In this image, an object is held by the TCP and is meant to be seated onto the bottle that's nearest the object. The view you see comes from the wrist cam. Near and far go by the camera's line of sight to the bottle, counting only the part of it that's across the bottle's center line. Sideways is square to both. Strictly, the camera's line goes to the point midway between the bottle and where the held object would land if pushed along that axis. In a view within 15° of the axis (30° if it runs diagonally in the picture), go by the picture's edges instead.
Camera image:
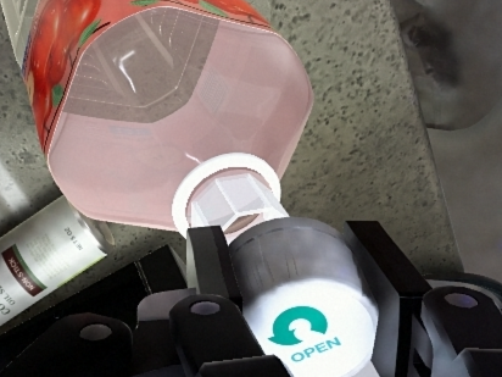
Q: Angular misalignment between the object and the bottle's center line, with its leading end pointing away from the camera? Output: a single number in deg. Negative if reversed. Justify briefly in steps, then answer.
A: Leading end at (285, 275)
20 mm back along its center line: (303, 336)
If it were straight, that would be at (326, 337)
The difference has a component of 10.3 px toward the camera
At about 3.22 px/mm, that's 10.3 / 3.22 = 3.2 mm
Its back end leans asin(3.2 / 20) = 9° that way, so its leading end points away from the camera
Answer: 9
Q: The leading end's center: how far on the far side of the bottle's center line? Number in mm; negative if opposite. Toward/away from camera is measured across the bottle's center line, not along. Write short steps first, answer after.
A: Leading end at (285, 275), bottle at (252, 245)
Gap along the axis ≈ 29.7 mm
Pushed straight on, it lands at (238, 203)
Its miss has a component of 43.3 px toward the camera
Scale that way ≈ 2.85 px/mm
Offset = 43.3 / 2.85 = 15.2 mm
Answer: -15.2
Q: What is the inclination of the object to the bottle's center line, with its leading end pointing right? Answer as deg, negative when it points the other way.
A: 11
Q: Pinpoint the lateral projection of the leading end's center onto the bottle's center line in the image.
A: (299, 319)
